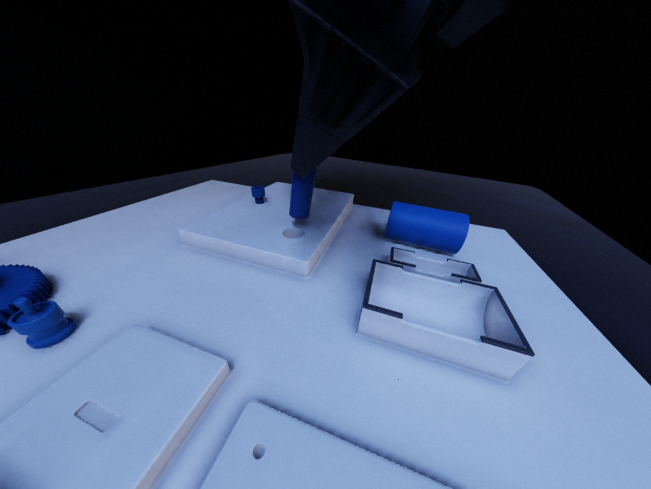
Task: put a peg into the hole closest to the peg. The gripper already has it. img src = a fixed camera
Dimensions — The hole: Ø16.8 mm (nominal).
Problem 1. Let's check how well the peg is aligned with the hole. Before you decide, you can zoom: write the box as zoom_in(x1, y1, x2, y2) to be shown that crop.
zoom_in(240, 170, 340, 270)
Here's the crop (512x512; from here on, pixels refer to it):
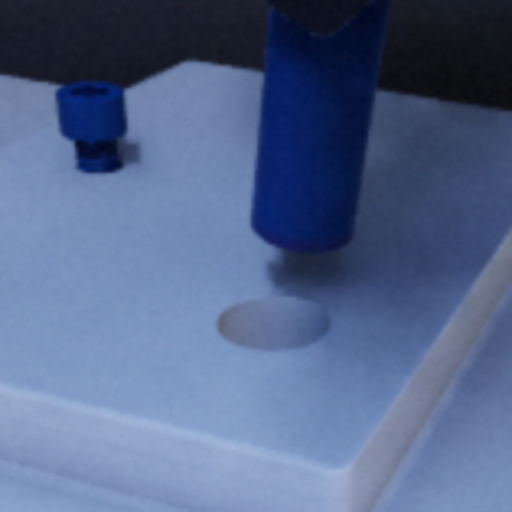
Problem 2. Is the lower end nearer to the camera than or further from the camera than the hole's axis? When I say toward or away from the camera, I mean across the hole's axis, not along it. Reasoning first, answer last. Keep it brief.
Lower end at [302, 229], hole at [273, 321]
Gap along the axis ≈ 10.7 mm
Pushed straight in, it lands at [302, 291]
Its miss has a component of 30.1 px further from the camera
Scale that way ≈ 3.04 px/mm
Offset = 30.1 / 3.04 = 9.9 mm
So: further
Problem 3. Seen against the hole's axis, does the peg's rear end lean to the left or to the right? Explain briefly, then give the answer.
Lower end at [302, 229]
20 mm back along its center line: [317, 106]
If it were straight, that would be at [301, 101]
The difference has a component of 15.8 px to the right
At about 7.01 px/mm, that's 15.8 / 7.01 = 2.3 mm
Its rear end leans asin(2.3 / 20) = 7° that way, so its lower end points to the left
So: right
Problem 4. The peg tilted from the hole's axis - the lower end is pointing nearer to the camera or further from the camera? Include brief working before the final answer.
If it were straight, the peg would be seen about 66° from end-on
It's seen about 62° from end-on
Its rear end leans 66 - 62 = 4° nearer to the camera, so its lower end points further from the camera
So: further
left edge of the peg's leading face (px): [249, 224]
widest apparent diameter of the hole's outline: 113 px
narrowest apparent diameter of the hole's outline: 54 px
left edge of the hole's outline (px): [216, 322]
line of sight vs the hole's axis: 61 degrees
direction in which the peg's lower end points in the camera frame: [-0.18, 0.80, 0.57]
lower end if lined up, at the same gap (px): [272, 257]
